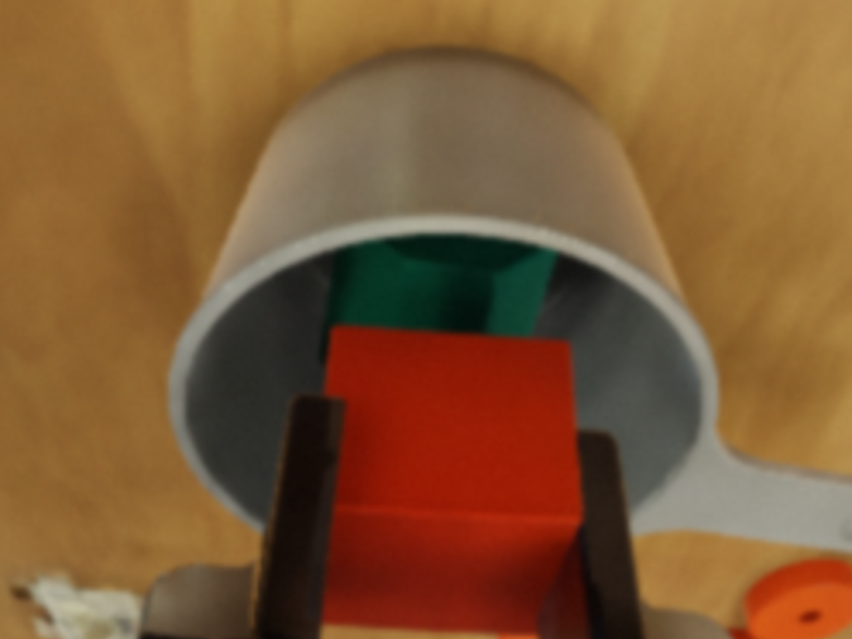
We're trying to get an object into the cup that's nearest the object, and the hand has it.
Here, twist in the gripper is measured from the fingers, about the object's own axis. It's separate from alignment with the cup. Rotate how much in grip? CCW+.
-5.5°
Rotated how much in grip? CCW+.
+5.5°
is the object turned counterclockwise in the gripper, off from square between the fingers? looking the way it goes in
yes
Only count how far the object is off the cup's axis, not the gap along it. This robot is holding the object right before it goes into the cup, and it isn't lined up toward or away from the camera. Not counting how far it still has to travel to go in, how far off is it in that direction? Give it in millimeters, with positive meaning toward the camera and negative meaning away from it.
+10 mm
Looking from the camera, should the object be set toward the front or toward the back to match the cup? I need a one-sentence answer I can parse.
It should be set toward the back.
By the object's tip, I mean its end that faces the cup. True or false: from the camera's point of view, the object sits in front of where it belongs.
True
